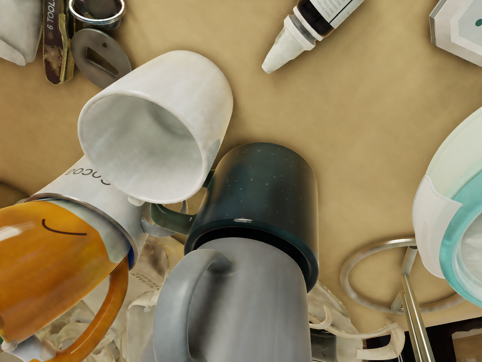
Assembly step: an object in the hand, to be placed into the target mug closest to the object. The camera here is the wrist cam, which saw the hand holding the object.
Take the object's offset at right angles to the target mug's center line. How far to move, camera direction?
5.5 mm away from the camera.

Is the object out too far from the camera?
No

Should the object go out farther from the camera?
Yes
